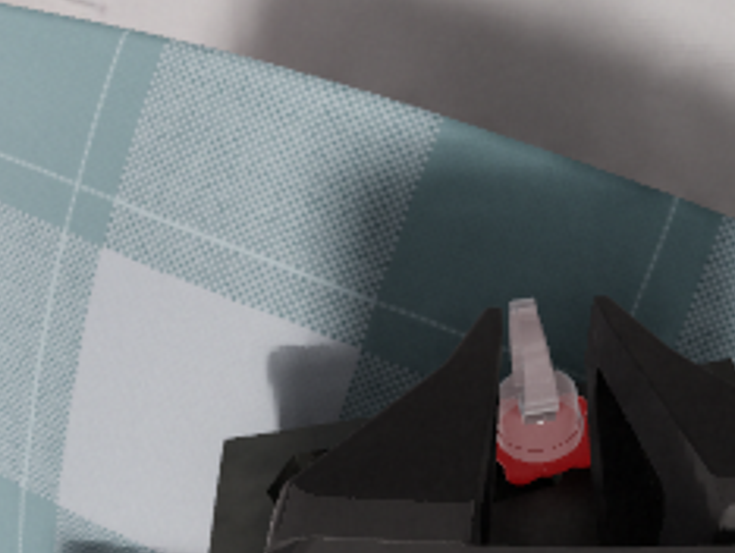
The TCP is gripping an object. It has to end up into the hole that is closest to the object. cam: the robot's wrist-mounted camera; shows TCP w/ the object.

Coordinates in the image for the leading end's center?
x=541, y=441
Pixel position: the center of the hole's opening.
x=502, y=455
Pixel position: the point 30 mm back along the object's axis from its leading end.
x=529, y=320
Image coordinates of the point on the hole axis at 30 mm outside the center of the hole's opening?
x=485, y=336
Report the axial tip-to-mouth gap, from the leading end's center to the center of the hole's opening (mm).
0.7 mm
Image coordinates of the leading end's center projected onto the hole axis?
x=502, y=453
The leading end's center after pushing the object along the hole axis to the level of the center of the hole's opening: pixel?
x=542, y=443
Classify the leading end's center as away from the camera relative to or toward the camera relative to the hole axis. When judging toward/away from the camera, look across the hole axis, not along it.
away
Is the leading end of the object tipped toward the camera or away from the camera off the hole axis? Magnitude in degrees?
toward, 0.3 deg
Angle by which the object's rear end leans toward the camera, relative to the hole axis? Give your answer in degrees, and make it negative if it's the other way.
-0.3
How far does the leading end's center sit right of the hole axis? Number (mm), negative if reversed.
+7.9
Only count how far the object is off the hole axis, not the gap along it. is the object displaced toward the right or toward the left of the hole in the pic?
toward the right
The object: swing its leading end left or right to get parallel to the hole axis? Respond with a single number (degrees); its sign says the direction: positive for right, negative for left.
-0.5
